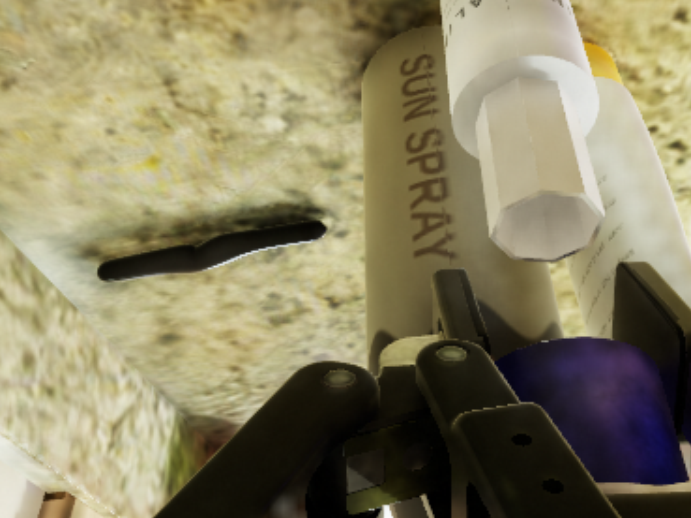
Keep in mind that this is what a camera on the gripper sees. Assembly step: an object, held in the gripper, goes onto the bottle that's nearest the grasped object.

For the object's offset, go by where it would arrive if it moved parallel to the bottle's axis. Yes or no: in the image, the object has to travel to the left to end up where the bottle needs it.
No
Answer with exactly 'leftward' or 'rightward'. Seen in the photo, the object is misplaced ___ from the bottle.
leftward
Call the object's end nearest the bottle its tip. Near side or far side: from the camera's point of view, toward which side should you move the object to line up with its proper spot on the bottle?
Near side
